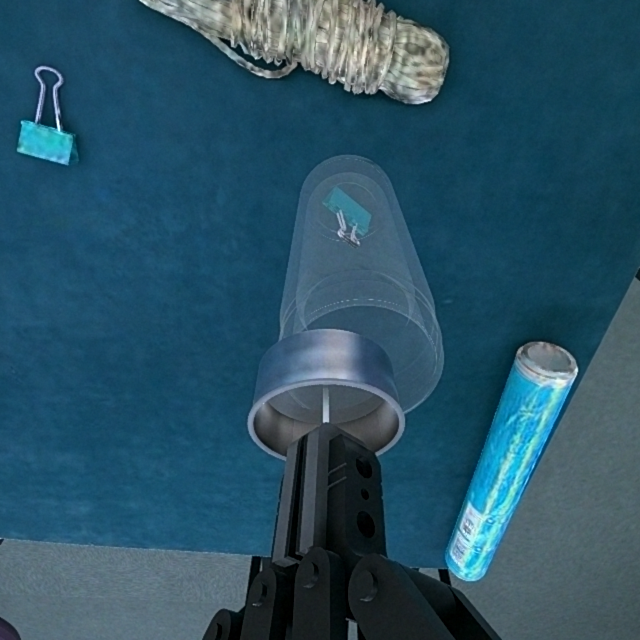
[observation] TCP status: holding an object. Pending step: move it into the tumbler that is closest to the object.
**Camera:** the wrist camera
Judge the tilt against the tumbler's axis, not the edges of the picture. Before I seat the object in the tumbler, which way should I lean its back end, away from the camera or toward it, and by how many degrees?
Toward the camera, by 11.4 degrees.

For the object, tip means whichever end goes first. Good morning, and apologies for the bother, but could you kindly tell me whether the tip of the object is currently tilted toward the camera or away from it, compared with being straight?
Toward

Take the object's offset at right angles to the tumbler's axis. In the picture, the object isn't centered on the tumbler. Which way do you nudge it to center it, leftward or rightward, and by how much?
Rightward, 12.9 mm

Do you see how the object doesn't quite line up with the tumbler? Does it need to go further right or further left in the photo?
It needs to go further right.

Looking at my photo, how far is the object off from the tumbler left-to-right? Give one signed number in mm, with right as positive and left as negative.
-12.9 mm

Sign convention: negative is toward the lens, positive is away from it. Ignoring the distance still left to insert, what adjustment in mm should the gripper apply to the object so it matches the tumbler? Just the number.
4.0

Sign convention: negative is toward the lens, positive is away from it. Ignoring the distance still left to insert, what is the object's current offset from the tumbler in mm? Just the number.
-4.0

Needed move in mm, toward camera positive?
-4.0 mm
